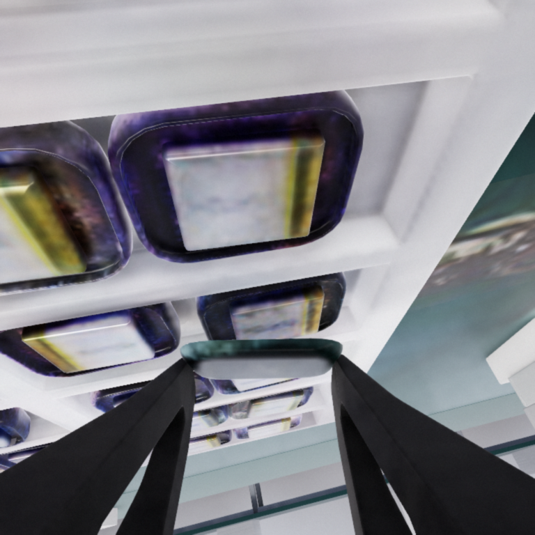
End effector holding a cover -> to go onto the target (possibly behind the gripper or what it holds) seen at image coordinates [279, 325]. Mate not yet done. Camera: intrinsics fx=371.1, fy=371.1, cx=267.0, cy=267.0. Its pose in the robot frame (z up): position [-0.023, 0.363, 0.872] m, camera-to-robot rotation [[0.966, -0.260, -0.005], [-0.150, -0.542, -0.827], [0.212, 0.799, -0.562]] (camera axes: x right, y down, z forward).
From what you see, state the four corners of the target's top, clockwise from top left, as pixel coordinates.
(230, 316), (326, 296), (319, 334), (238, 351)
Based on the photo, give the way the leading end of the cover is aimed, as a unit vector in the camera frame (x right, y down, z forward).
[-0.02, -0.89, 0.45]
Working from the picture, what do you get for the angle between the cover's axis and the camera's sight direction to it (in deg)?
77 deg
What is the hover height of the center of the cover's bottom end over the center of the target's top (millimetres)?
9.4 mm
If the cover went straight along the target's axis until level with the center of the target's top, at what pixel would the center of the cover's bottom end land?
(256, 329)
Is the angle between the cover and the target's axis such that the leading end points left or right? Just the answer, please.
Right
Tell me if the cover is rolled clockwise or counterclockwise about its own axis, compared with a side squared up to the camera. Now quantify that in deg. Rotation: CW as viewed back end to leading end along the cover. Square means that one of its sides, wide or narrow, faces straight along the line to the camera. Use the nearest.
Counterclockwise, 1 deg
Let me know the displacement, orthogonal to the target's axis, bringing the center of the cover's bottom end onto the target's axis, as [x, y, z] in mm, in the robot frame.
[7.4, -2.2, 0.0]
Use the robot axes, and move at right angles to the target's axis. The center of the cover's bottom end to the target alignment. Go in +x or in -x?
+x
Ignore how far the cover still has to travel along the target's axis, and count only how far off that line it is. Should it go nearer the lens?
No
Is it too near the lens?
Yes
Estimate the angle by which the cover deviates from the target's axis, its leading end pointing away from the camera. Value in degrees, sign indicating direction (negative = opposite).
-7
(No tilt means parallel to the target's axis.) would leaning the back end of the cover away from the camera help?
no
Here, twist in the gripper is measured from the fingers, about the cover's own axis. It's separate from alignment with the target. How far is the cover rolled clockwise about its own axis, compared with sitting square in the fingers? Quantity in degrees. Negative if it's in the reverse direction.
0
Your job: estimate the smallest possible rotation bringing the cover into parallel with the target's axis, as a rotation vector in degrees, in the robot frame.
[-7, 12, 0]
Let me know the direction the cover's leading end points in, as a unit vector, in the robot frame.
[0.21, 0.12, -0.97]
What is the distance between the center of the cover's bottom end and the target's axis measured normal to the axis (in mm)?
7.7 mm
